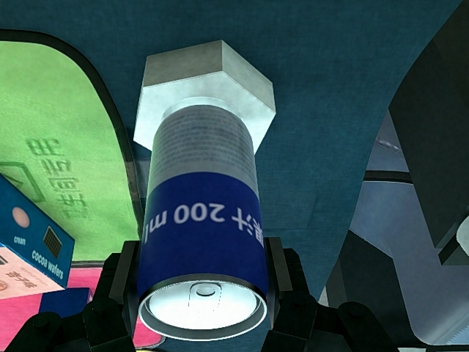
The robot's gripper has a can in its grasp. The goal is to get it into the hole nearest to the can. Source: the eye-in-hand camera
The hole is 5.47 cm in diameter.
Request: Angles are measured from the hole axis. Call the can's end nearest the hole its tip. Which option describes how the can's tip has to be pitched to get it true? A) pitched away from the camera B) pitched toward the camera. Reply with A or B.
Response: B

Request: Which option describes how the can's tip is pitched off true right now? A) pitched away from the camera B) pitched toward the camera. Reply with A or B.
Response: A

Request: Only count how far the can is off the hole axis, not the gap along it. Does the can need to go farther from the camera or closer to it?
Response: Farther from the camera, by 29.1 mm.
